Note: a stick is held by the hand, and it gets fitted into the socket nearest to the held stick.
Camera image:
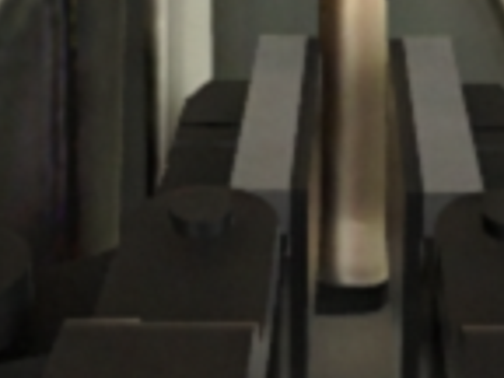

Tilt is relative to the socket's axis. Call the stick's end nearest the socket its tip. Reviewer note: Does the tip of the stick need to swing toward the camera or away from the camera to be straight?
The tip needs to swing 2° away from the camera.

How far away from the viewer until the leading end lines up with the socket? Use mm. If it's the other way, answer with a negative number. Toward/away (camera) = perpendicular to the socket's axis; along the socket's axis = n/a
-1.9

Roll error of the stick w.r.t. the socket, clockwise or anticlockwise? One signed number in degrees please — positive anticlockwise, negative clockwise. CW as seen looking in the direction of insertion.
1

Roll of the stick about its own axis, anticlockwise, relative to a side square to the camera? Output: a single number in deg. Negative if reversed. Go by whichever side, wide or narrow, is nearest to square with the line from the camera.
1
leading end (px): [351, 275]
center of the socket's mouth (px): [334, 288]
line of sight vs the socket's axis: 54°

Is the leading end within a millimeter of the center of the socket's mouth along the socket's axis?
yes
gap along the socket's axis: 0.4 mm
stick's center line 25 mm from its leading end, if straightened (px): [348, 73]
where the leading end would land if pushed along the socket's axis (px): [351, 277]
